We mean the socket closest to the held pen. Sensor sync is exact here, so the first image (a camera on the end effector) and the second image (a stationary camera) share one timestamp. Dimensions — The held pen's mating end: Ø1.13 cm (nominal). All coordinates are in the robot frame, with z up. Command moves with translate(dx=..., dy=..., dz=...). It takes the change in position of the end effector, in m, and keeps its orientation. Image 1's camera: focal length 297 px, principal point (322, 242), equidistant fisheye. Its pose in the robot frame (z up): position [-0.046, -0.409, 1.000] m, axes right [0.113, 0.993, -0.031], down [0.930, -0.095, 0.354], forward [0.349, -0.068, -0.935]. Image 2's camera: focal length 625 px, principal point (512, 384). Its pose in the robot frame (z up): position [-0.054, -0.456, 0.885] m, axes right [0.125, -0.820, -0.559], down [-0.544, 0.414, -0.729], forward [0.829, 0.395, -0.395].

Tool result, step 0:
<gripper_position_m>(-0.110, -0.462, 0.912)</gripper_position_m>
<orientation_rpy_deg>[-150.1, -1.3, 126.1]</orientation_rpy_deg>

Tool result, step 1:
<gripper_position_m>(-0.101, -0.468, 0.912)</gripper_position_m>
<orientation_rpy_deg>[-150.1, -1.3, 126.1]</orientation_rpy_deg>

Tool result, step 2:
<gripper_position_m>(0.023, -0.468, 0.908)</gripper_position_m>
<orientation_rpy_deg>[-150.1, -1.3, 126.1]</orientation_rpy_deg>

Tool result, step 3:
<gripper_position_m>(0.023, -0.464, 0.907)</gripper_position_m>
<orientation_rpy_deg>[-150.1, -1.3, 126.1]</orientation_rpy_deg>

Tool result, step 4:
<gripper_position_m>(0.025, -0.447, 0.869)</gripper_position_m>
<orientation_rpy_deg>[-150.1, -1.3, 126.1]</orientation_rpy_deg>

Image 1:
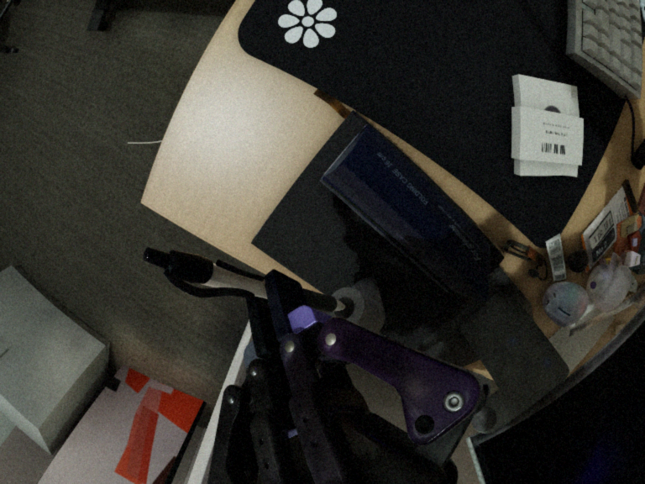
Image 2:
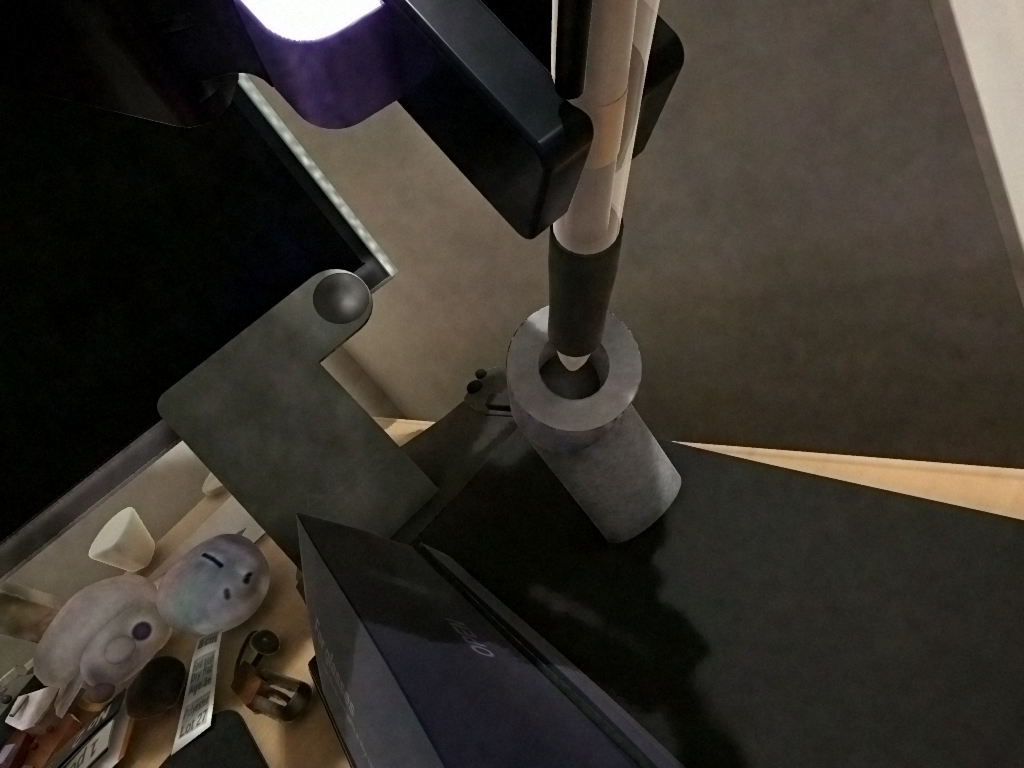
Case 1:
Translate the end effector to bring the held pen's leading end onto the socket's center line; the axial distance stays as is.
translate(dx=0.000, dy=0.000, dz=0.000)
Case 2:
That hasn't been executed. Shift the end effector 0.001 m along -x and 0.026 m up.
translate(dx=-0.001, dy=0.000, dz=0.026)
